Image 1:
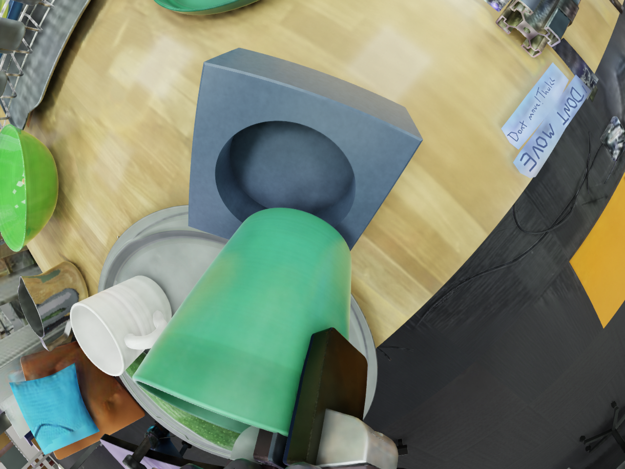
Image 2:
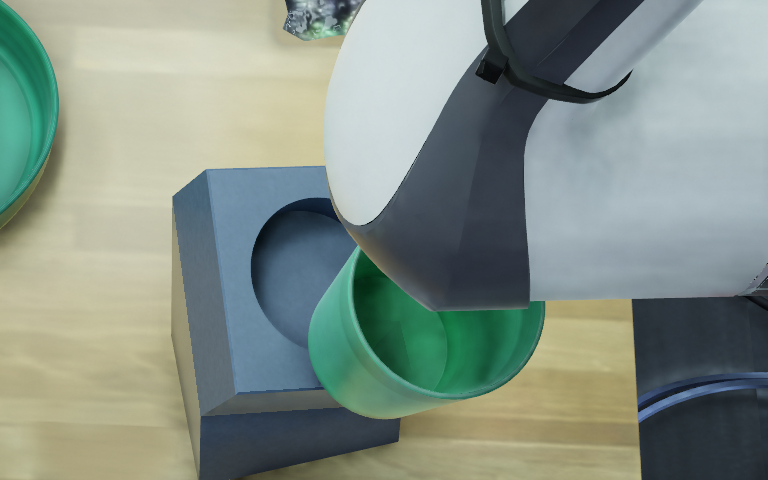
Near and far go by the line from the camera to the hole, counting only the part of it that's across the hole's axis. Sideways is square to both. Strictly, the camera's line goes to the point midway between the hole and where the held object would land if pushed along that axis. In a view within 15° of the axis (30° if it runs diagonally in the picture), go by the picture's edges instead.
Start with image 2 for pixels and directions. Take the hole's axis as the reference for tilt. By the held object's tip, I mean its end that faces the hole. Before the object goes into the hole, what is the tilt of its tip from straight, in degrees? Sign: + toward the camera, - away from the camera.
-5.9°
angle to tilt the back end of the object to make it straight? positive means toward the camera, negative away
-5.9°
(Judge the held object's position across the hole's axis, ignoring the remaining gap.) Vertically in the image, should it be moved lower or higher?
Higher
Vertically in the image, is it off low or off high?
Low
